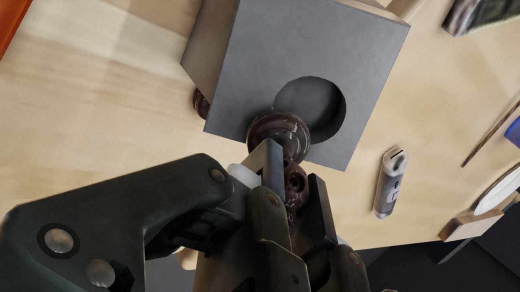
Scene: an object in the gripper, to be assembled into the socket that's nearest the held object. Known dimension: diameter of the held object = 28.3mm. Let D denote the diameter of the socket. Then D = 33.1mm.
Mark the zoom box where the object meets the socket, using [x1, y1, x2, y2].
[160, 10, 410, 260]
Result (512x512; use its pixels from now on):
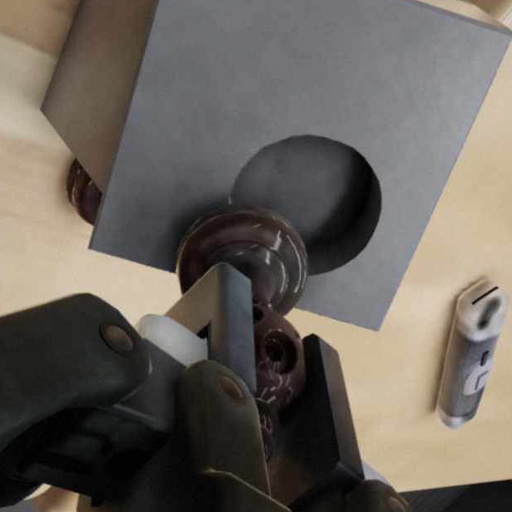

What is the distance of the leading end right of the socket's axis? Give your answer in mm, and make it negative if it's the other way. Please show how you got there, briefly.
Leading end at (241, 260), socket at (304, 208)
Gap along the axis ≈ 3.0 mm
Pushed straight in, it lands at (241, 254)
Its miss has a component of 67.1 px left
Scale that way ≈ 4.53 px/mm
Offset = 67.1 / 4.53 = 14.8 mm
=> -14.8

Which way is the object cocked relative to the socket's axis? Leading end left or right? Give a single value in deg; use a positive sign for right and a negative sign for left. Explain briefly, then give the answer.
Leading end at (241, 260)
10 mm back along its center line: (242, 281)
If it were straight, that would be at (242, 280)
The difference has a component of 0.2 px left
At about 4.73 px/mm, that's 0.2 / 4.73 = 0.0 mm
Its tail end leans asin(0.0 / 10) = 0° that way
=> 0

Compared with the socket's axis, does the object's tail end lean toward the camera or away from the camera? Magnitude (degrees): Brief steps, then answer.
Leading end at (241, 260)
10 mm back along its center line: (242, 281)
If it were straight, that would be at (242, 280)
The difference has a component of 0.6 px away from the camera
At about 4.23 px/mm, that's 0.6 / 4.23 = 0.1 mm
Its tail end leans asin(0.1 / 10) = 1° that way, so its leading end points toward the camera
=> away, 1°

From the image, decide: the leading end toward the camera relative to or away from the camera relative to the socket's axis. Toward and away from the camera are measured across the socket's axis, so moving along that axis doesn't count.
away
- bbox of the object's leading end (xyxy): [178, 201, 306, 315]
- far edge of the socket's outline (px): (310, 277)
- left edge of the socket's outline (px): (227, 216)
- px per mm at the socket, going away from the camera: 4.2
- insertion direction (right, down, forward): [0.03, -0.44, 0.90]
